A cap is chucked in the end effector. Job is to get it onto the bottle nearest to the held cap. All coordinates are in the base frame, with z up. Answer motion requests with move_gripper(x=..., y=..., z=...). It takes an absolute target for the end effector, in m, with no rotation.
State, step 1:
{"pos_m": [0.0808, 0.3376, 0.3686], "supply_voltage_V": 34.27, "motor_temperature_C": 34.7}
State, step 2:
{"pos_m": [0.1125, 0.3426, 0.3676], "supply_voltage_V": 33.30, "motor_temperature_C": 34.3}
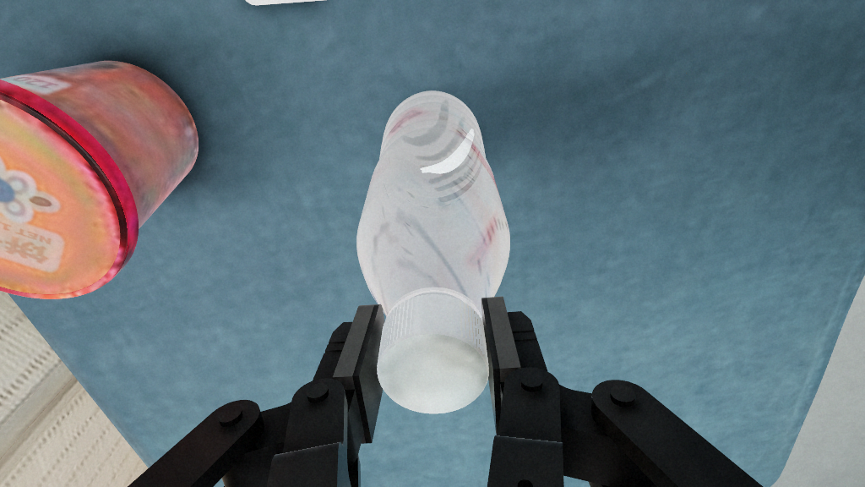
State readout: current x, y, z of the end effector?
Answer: [0.1125, 0.3426, 0.3676]
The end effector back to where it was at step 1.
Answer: move_gripper(x=0.0808, y=0.3376, z=0.3686)
